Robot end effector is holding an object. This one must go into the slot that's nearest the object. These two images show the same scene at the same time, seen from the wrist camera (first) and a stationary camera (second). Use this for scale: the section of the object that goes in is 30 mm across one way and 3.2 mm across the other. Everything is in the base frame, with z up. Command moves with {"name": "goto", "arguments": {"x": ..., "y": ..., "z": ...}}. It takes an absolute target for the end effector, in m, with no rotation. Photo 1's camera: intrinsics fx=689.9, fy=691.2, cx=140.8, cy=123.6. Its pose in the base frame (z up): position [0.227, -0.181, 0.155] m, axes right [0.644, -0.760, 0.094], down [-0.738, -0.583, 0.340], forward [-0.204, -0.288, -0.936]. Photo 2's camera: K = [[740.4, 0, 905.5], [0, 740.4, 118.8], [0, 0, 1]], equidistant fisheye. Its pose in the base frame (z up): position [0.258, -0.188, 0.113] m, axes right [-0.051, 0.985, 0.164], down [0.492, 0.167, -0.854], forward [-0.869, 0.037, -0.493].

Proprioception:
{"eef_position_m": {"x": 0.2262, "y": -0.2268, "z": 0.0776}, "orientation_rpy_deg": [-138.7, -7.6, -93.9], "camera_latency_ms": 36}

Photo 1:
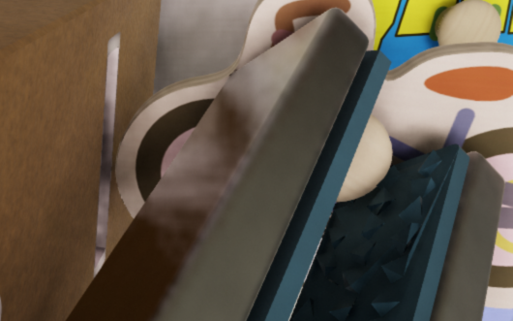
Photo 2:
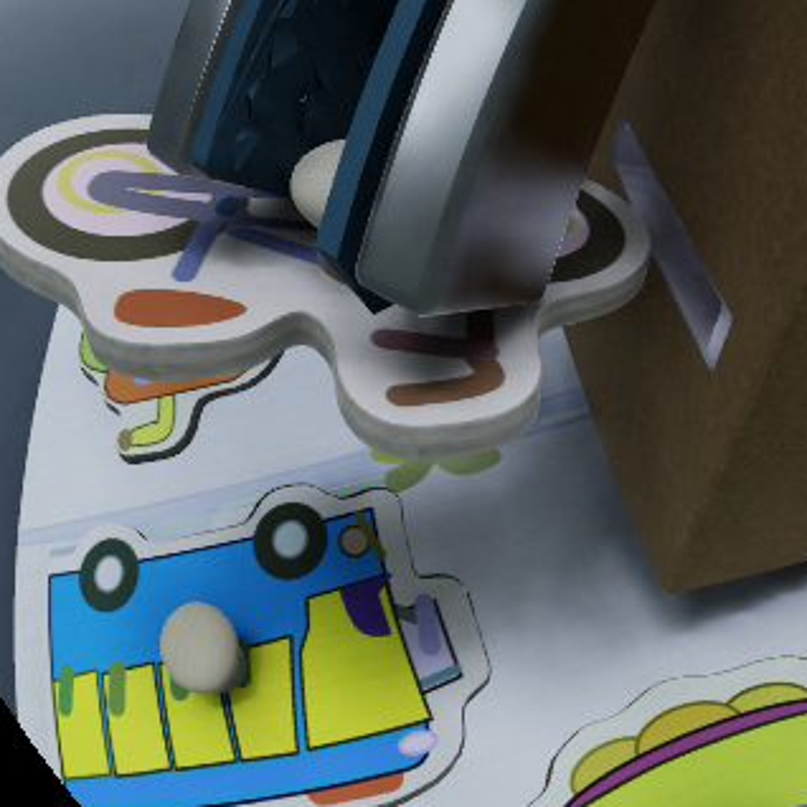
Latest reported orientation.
[-138.7, -7.6, -93.9]
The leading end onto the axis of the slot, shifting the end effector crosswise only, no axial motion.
{"name": "goto", "arguments": {"x": 0.2262, "y": -0.2261, "z": 0.0793}}
